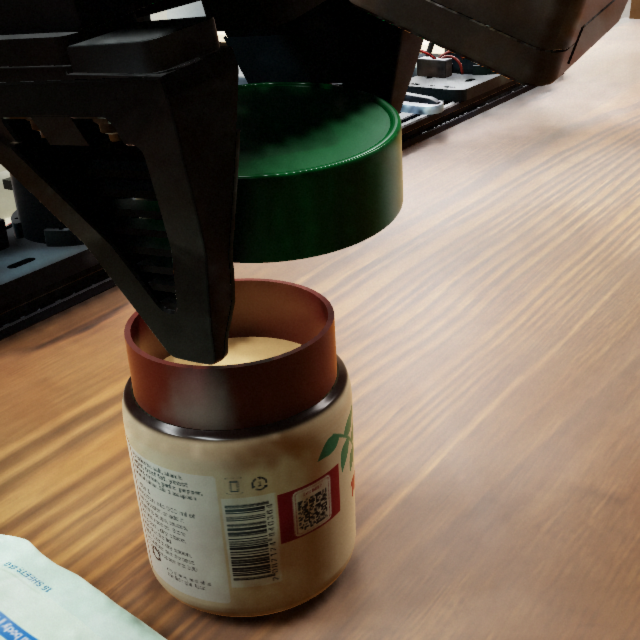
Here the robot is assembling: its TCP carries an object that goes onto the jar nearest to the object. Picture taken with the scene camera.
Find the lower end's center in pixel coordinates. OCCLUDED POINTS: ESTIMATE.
(271, 200)
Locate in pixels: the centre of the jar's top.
(229, 318)
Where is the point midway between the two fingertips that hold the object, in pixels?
(282, 281)
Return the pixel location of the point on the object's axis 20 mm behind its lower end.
(264, 125)
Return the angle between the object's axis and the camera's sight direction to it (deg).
66°
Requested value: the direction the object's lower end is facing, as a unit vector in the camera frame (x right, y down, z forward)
[0.05, 0.85, 0.53]
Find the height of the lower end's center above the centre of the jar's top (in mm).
37.1 mm
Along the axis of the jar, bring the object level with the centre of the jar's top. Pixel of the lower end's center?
(280, 331)
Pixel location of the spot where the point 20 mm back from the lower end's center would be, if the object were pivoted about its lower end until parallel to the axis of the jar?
(265, 122)
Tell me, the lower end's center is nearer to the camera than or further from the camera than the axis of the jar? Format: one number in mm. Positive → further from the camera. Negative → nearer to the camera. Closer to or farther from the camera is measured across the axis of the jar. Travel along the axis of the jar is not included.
-11.0
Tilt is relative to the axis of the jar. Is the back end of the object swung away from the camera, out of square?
No
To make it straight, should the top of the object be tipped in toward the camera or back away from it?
It should be tipped 7 degrees back away from the camera.
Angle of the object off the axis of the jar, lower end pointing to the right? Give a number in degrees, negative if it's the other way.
1
